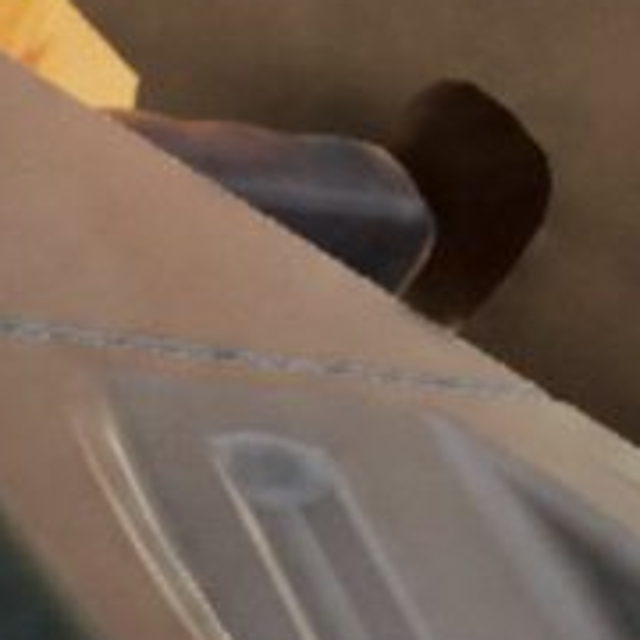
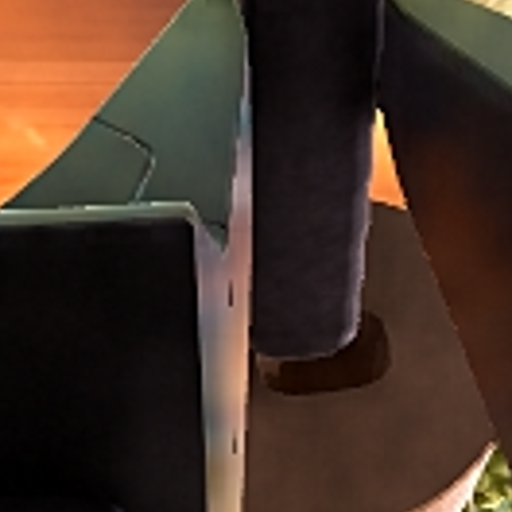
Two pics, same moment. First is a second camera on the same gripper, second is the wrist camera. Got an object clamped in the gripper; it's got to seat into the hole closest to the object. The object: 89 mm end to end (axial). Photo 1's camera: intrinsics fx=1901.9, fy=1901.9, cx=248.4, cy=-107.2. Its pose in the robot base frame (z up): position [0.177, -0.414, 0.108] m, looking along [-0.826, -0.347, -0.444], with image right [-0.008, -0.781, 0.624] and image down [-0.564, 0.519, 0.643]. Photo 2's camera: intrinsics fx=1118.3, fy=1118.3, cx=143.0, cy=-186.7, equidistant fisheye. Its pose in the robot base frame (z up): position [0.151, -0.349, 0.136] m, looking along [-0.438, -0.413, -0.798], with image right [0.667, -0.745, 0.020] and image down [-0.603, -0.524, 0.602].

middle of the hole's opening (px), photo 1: (434, 214)
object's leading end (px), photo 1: (384, 259)
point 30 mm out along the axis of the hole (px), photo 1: (126, 297)
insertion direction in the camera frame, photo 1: [0.58, 0.00, 0.82]
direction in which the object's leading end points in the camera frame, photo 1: [0.68, 0.18, 0.71]
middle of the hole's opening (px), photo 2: (323, 351)
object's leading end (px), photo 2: (298, 346)
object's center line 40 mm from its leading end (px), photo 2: (310, 98)
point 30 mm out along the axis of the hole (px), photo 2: (333, 231)
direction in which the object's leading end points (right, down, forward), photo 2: [0.05, 0.91, 0.40]
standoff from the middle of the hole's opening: 2.5 mm
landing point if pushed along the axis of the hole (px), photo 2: (297, 354)
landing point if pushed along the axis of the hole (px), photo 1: (406, 252)
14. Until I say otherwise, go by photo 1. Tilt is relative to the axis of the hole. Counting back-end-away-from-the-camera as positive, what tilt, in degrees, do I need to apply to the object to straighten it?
-5 degrees
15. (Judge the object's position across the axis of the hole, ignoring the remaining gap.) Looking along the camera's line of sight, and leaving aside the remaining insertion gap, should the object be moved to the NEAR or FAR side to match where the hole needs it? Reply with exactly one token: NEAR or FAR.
NEAR
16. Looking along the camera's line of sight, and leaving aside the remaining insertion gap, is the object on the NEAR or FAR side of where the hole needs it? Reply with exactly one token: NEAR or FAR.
FAR
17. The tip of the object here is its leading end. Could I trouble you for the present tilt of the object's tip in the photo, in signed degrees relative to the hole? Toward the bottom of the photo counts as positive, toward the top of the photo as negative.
+13°
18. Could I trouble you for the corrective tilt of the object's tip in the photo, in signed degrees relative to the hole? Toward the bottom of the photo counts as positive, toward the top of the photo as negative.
-13°
